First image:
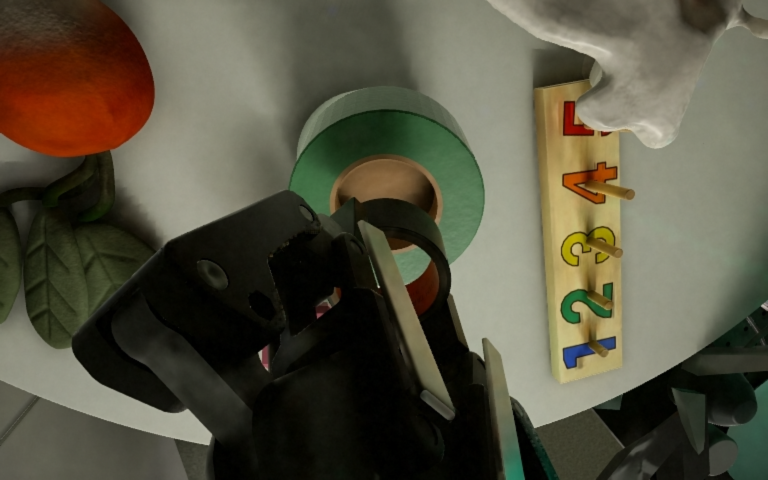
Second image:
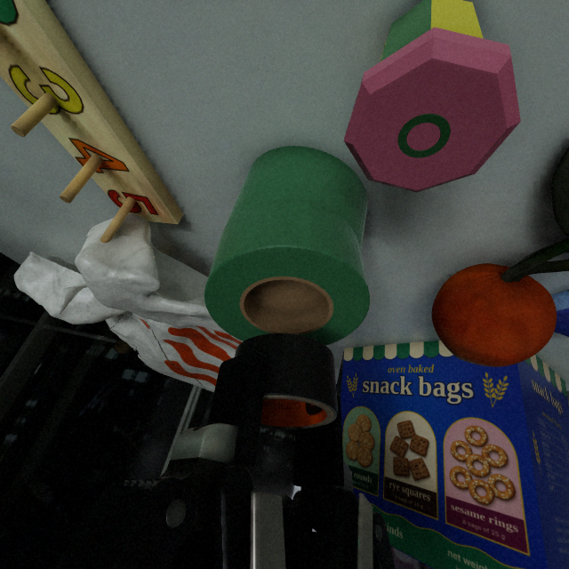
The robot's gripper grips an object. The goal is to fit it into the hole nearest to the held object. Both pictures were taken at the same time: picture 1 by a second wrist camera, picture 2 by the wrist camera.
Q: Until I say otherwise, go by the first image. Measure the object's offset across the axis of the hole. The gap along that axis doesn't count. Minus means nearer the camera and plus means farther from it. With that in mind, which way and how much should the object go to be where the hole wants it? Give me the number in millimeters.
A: -3.0 mm
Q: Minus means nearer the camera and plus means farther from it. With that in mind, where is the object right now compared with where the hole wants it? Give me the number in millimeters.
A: +3.0 mm
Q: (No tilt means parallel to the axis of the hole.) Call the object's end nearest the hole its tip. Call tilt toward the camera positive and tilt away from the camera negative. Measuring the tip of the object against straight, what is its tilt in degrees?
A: -2.9°
